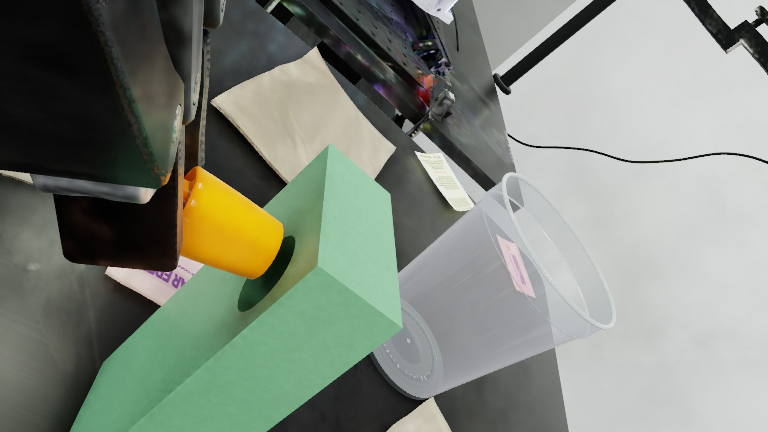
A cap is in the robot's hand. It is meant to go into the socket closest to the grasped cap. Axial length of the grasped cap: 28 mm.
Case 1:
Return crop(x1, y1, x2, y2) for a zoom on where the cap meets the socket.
crop(110, 130, 330, 350)
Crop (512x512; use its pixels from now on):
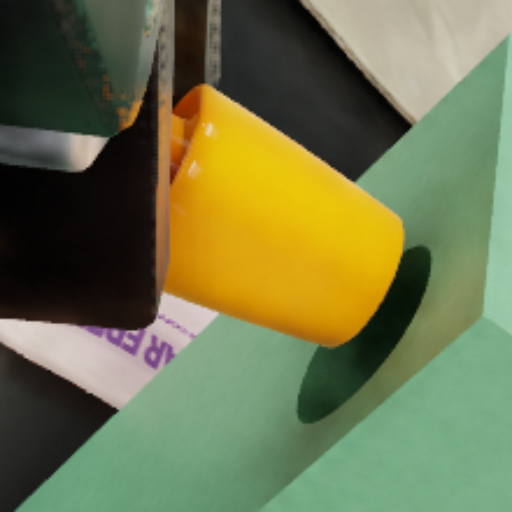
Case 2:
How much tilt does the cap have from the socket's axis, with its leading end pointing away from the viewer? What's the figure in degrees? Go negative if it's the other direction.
4
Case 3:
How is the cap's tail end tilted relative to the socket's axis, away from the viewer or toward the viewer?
Toward
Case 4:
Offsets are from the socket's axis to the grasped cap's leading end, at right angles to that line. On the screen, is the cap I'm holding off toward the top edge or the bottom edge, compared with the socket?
top
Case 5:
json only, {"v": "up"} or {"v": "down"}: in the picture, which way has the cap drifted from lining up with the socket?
{"v": "up"}
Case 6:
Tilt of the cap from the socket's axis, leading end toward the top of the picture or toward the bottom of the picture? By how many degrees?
8 deg up
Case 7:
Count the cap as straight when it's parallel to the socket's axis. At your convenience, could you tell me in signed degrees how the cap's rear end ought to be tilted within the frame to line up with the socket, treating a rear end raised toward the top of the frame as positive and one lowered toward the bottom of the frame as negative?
+8°
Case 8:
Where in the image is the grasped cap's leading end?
(363, 281)
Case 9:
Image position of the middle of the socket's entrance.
(363, 332)
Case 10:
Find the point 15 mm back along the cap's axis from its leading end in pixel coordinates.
(232, 213)
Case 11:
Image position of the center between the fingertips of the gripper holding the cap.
(68, 189)
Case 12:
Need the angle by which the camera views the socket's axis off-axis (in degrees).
72
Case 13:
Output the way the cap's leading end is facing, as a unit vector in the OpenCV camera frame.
[0.74, 0.46, 0.48]
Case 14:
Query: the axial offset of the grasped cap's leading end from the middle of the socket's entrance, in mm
3.4
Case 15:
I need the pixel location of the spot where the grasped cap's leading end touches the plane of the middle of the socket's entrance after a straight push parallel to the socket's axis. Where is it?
(390, 300)
